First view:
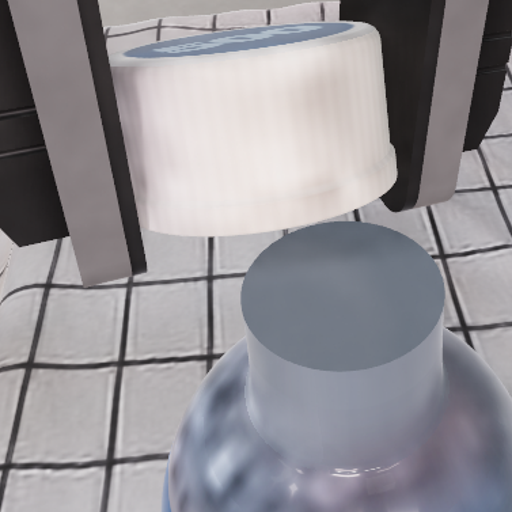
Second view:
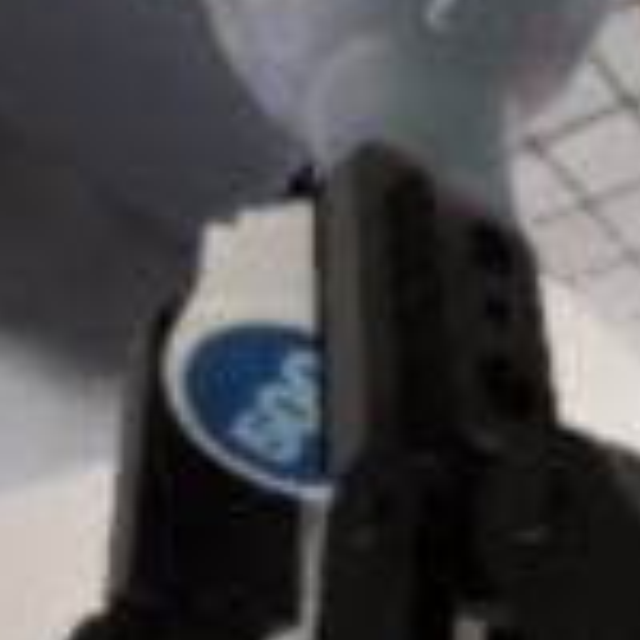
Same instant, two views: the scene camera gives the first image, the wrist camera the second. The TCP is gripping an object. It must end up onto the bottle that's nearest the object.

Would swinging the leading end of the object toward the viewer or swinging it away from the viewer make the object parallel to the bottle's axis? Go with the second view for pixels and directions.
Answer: Toward
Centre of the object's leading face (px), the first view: (263, 188)
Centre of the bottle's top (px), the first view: (342, 289)
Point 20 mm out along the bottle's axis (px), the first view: (336, 158)
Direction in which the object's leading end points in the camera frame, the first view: [0.11, 0.93, 0.35]
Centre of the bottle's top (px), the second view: (415, 224)
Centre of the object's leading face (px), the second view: (333, 308)
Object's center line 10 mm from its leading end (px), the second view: (309, 365)
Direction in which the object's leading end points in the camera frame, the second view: [0.24, -0.65, 0.72]
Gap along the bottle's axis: 12.3 mm
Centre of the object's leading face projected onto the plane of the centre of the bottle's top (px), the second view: (334, 223)
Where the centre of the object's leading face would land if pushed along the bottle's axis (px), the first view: (273, 263)
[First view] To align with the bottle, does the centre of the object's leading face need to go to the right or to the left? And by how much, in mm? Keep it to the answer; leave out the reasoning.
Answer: 8.3 mm right
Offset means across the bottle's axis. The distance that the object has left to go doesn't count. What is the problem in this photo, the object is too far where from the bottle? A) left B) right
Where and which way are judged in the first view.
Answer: A
